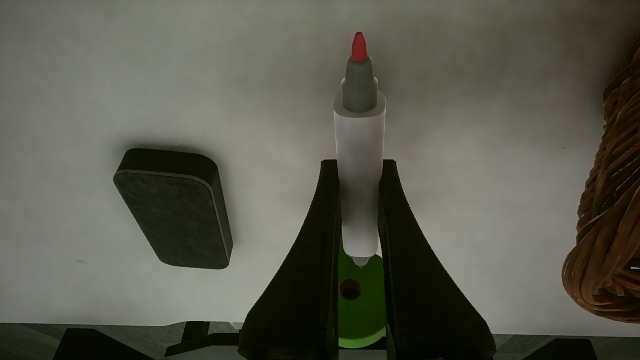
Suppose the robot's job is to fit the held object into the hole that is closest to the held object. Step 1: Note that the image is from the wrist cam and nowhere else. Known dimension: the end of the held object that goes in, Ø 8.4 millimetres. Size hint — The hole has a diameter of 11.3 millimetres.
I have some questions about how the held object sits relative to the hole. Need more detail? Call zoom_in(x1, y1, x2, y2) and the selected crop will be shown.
zoom_in(320, 220, 420, 320)
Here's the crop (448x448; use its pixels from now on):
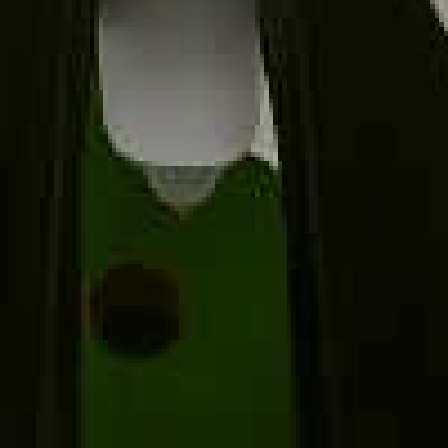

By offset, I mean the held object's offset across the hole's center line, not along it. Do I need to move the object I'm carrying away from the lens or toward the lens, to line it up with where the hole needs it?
I need to move it toward the lens.

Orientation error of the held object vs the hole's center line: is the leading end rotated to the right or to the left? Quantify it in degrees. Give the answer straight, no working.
0 degrees

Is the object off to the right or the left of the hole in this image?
The right

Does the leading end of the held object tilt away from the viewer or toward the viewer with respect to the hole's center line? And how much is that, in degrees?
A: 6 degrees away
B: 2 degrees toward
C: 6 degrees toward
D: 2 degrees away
C

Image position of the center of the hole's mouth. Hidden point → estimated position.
[135, 309]

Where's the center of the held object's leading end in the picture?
[182, 215]

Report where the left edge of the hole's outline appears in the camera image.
[88, 309]

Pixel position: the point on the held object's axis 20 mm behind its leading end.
[182, 117]

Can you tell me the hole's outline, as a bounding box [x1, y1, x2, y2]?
[88, 263, 183, 356]

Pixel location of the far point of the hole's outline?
[135, 263]

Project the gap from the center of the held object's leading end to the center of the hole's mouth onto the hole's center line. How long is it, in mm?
12.6 mm

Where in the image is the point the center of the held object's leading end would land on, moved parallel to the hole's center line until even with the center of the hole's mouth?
[182, 259]
